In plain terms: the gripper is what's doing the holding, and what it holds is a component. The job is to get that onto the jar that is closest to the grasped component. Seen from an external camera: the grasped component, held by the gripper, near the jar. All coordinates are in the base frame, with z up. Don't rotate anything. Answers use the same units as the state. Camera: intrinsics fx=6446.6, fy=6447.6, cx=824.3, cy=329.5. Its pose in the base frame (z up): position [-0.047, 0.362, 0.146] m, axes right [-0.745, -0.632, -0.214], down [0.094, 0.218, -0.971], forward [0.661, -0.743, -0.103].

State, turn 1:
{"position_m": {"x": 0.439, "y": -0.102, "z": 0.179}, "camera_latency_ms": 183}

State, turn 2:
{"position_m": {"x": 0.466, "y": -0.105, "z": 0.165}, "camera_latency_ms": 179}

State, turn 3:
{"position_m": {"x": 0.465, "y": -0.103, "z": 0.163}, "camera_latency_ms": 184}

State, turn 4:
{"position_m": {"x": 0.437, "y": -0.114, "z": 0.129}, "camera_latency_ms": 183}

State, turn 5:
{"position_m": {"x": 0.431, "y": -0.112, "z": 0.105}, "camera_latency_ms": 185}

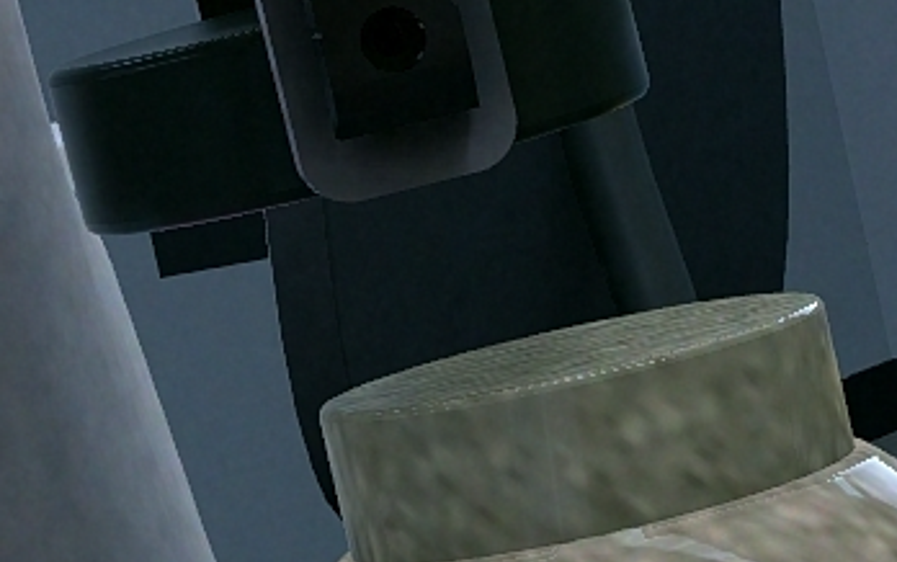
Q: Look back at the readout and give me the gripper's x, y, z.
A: {"x": 0.431, "y": -0.112, "z": 0.105}
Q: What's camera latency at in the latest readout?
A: 185 ms
